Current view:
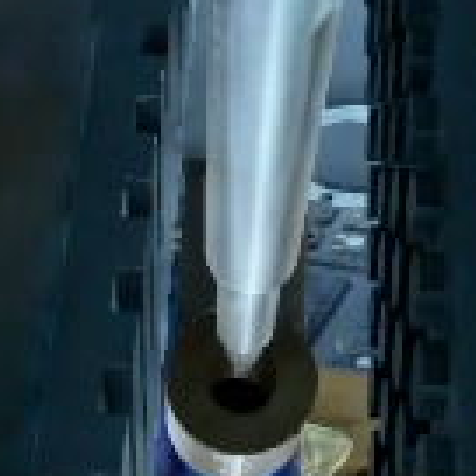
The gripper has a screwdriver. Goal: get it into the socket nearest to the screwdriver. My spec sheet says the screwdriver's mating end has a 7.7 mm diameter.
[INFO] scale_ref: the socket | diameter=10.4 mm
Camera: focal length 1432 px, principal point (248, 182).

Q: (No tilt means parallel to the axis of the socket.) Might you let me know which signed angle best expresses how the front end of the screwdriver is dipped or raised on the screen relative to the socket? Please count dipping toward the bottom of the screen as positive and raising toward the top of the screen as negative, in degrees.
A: +4°
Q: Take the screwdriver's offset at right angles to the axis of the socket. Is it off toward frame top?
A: Yes
